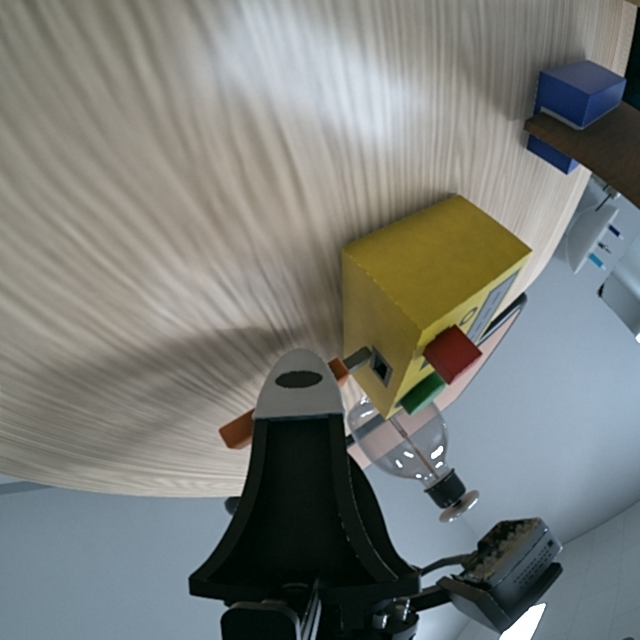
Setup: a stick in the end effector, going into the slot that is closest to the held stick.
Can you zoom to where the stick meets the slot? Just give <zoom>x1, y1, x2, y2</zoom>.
<zoom>300, 310, 400, 410</zoom>
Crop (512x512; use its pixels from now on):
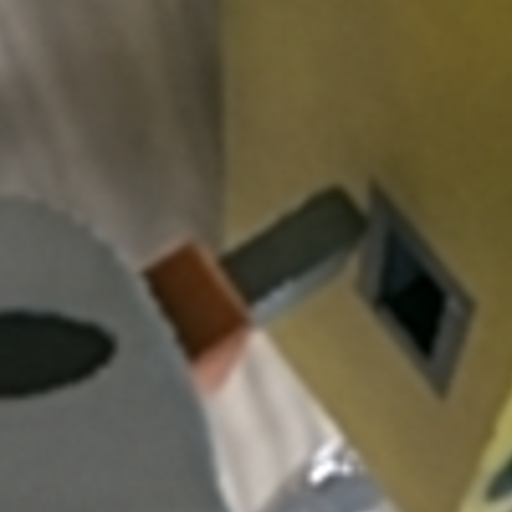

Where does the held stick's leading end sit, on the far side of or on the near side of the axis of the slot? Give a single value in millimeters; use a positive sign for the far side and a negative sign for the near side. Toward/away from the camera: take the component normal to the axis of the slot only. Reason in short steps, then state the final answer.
Leading end at (346, 223), slot at (410, 296)
Gap along the axis ≈ 3.3 mm
Pushed straight in, it lands at (376, 204)
Its miss has a component of 20.9 px to the near side
Scale that way ≈ 3.59 px/mm
Offset = 20.9 / 3.59 = 5.8 mm
Answer: -5.8

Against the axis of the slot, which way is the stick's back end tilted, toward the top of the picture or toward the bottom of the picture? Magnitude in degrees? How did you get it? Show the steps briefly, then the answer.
Leading end at (346, 223)
10 mm back along its center line: (254, 284)
If it were straight, that would be at (252, 281)
The difference has a component of 3.0 px toward the bottom of the picture
At about 11.58 px/mm, that's 3.0 / 11.58 = 0.3 mm
Its back end leans asin(0.3 / 10) = 2° that way, so its leading end points toward the top of the picture
Answer: Down, 2 degrees

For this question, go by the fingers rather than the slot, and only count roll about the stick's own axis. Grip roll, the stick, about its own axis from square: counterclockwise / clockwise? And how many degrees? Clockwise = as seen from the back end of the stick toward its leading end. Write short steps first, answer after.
Across its leading end, its midline runs from (327, 198) to (364, 248)
Square in the fingers, that would run from (327, 200) to (365, 245)
So it's rolled about 10° clockwise
Answer: Clockwise, 10 degrees

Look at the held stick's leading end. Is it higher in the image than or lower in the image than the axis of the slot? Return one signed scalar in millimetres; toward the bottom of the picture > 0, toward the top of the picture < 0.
-8.7

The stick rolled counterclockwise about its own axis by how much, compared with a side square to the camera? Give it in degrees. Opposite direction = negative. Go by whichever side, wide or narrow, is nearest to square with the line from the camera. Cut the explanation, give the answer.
9

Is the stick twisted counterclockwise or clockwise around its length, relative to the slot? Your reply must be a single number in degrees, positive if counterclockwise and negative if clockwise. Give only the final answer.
-11

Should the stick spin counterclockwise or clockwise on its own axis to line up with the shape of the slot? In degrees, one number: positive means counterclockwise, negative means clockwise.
11

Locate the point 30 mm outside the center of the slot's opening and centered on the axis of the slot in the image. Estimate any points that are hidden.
(133, 472)

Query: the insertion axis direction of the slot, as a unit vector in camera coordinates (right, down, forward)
[0.85, -0.48, 0.23]

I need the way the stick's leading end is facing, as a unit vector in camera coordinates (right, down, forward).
[0.83, -0.49, 0.26]

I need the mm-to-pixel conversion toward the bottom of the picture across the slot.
10.9
